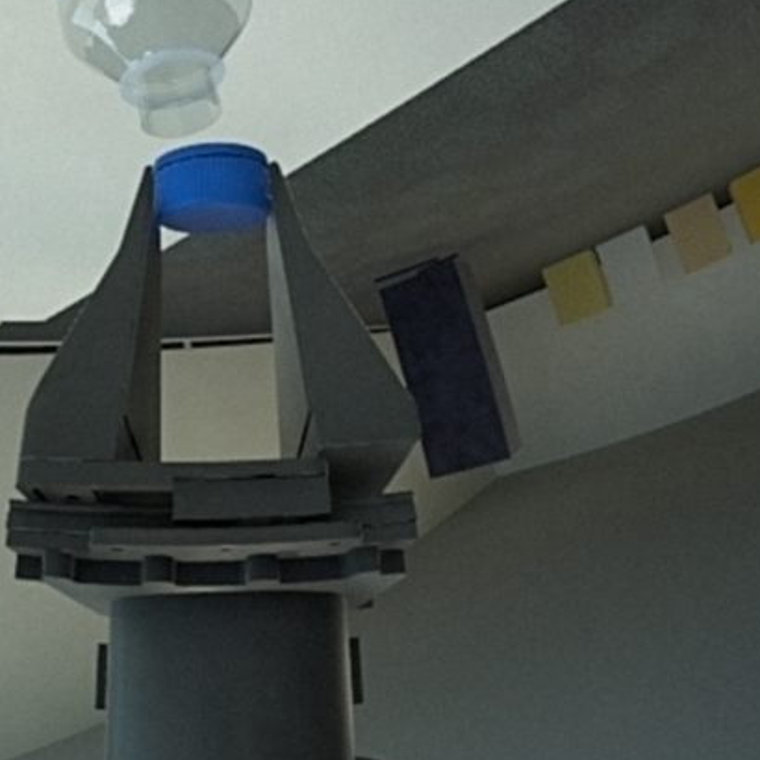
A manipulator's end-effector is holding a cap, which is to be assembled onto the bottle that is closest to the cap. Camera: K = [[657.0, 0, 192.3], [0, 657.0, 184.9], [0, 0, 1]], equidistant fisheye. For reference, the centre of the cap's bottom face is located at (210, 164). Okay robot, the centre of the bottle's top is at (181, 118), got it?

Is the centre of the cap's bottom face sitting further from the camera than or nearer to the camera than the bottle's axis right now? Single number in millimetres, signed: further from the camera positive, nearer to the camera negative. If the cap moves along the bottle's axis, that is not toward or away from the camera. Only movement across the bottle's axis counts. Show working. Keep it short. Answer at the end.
Leading end at (210, 164), bottle at (181, 118)
Gap along the axis ≈ 19.9 mm
Pushed straight on, it lands at (194, 99)
Its miss has a component of 15.1 px nearer to the camera
Scale that way ≈ 1.72 px/mm
Offset = 15.1 / 1.72 = 8.8 mm
Answer: -8.8
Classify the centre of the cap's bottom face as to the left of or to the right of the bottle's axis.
right
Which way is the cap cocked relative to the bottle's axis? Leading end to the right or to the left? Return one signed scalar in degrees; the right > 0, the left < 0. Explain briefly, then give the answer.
Leading end at (210, 164)
10 mm back along its center line: (212, 200)
If it were straight, that would be at (219, 199)
The difference has a component of 6.5 px to the left
At about 3.91 px/mm, that's 6.5 / 3.91 = 1.7 mm
Its rear end leans asin(1.7 / 10) = 10° that way, so its leading end points to the right
Answer: +10
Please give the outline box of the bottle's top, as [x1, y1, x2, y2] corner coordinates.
[141, 95, 222, 138]
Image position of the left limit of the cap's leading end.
(153, 169)
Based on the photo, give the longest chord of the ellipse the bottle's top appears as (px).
84 px
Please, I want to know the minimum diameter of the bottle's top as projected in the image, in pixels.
39 px
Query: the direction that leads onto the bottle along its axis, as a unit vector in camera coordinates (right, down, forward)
[-0.21, -0.90, 0.38]
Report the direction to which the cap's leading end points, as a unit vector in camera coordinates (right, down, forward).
[-0.05, -0.94, 0.33]
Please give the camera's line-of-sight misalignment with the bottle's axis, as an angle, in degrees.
62°
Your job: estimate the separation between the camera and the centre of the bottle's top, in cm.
18.8 cm
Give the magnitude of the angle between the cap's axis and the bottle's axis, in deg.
10°
